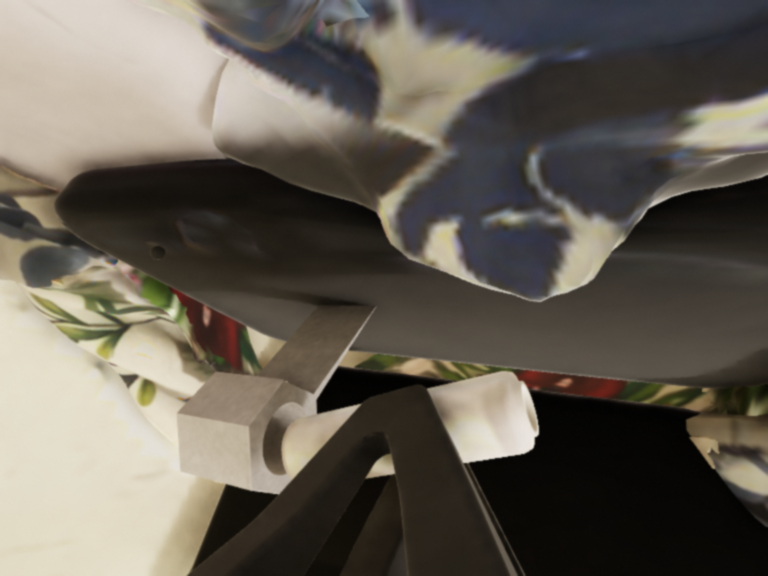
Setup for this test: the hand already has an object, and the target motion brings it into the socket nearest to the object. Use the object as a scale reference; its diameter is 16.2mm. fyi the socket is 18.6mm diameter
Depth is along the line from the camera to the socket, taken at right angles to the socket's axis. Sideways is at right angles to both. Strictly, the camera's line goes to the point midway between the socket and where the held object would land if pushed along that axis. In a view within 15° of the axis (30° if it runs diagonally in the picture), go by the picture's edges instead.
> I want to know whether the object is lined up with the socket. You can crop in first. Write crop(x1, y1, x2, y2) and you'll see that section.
crop(200, 186, 590, 576)
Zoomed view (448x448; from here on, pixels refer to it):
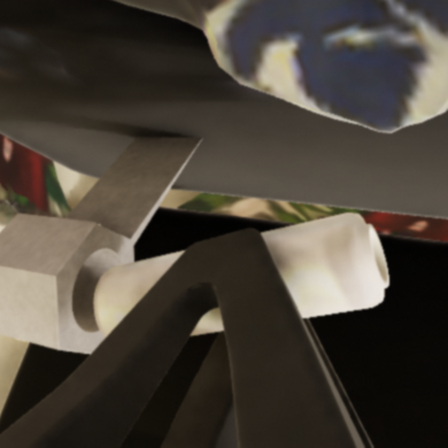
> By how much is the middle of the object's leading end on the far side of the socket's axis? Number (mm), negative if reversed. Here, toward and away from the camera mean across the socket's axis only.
-4.4
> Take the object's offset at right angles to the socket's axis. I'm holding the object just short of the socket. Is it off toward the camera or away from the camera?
It's off toward the camera.
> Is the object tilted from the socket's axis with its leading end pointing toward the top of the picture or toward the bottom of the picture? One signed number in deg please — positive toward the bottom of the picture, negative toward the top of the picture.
17
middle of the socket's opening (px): [100, 289]
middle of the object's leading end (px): [111, 307]
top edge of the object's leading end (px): [111, 272]
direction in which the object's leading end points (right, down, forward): [-0.87, 0.30, 0.39]
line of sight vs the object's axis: 52°
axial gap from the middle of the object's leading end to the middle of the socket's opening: 7.4 mm
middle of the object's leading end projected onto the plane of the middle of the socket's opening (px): [84, 301]
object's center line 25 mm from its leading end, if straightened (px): [213, 328]
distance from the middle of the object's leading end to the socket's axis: 5.4 mm
